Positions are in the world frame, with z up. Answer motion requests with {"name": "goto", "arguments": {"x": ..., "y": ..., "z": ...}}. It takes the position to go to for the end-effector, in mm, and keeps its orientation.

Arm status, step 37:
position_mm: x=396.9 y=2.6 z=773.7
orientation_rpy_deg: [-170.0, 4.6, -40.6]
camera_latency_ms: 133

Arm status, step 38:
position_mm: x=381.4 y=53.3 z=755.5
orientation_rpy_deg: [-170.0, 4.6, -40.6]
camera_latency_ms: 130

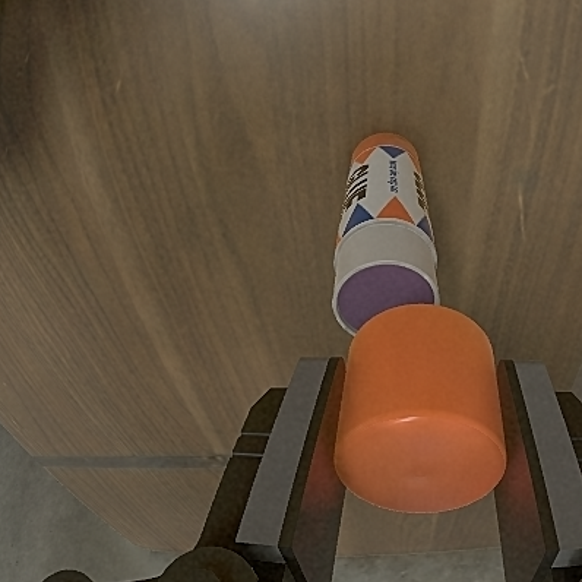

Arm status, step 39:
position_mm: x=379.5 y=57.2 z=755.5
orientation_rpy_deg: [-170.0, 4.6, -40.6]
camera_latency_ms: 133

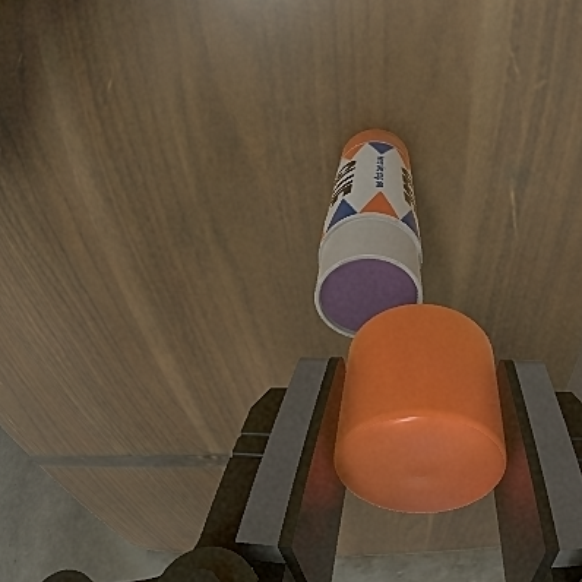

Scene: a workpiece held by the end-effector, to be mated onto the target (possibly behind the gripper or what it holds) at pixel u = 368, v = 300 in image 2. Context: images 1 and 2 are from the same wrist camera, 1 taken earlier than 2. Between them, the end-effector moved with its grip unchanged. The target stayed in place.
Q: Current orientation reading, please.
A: [-170.0, 4.6, -40.6]
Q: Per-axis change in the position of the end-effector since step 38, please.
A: x=-1.9 y=3.9 z=0.0
